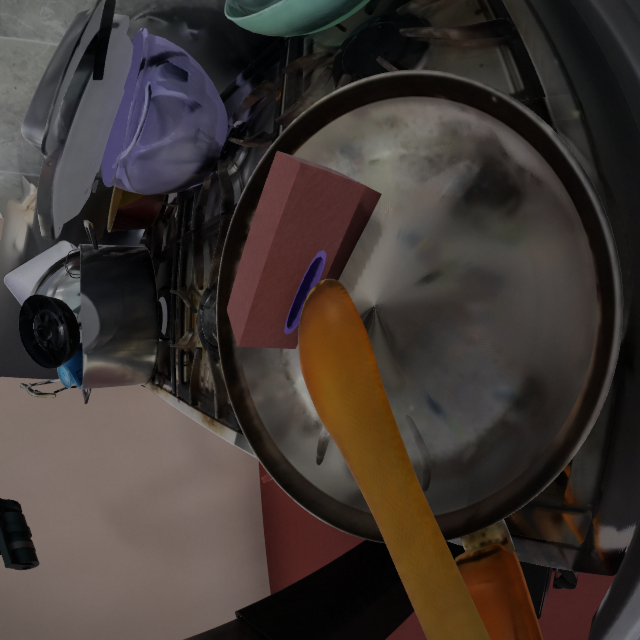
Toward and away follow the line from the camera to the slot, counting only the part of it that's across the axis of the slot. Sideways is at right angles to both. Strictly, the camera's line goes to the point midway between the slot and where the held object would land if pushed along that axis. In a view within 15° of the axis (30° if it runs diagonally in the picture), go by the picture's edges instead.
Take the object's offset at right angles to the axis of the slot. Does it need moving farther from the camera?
No.

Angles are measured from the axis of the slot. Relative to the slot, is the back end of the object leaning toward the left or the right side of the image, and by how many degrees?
Toward the left side, 5 degrees

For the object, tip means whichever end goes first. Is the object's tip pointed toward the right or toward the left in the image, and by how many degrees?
Toward the right, 5°

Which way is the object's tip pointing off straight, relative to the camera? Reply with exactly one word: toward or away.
away

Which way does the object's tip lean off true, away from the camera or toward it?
Away
